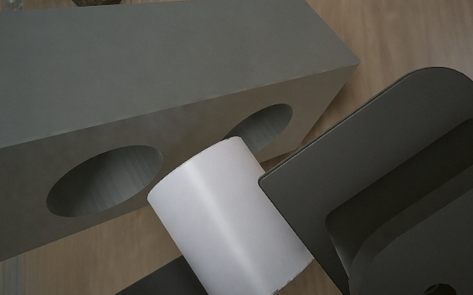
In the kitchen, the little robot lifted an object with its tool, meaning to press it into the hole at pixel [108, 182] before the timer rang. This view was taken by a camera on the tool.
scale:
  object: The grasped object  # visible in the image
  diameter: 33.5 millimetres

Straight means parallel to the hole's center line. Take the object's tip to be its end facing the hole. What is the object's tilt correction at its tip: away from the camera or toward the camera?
The tip needs 12.6° away from the camera.

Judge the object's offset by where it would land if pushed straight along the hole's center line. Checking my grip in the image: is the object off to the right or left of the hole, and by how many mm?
Right, 25 mm

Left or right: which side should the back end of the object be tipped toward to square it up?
Left

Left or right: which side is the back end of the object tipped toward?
Right

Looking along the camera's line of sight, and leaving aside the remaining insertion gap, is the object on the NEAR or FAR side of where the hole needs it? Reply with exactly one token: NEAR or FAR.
NEAR

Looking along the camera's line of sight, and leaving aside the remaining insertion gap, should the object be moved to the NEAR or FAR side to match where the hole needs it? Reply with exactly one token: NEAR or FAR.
FAR

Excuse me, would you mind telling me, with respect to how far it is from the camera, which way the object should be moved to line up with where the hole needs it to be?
Farther from the camera
